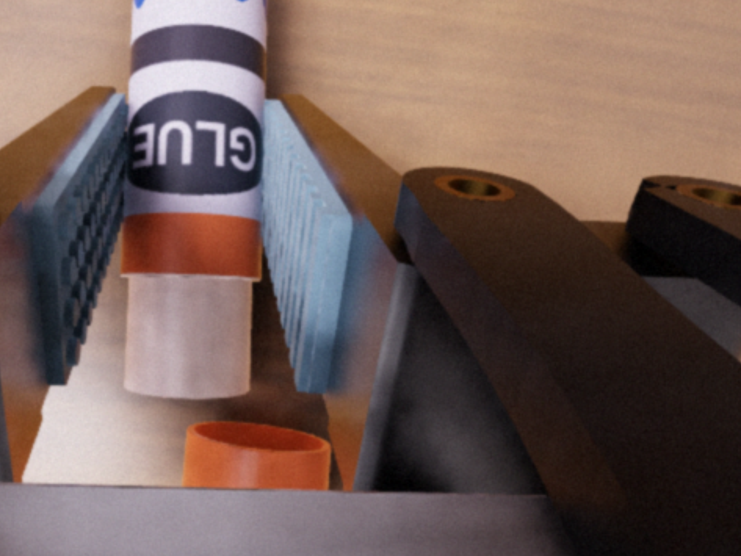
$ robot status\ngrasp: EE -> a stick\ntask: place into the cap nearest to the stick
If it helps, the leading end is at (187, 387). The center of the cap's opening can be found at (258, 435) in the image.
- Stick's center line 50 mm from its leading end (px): (196, 122)
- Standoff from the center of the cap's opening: 7 mm
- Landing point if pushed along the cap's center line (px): (182, 428)
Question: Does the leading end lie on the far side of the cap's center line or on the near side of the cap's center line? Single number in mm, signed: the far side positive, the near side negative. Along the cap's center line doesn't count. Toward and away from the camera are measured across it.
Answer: -1
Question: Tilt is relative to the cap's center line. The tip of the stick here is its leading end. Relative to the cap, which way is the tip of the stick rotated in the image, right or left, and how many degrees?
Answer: Right, 4 degrees
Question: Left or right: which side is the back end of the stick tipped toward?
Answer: Left
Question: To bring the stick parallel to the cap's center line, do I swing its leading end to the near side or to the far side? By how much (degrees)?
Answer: Near side, 3 deg
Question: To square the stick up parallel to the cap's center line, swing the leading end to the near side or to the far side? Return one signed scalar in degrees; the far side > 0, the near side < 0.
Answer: -3
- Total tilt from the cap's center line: 5 deg
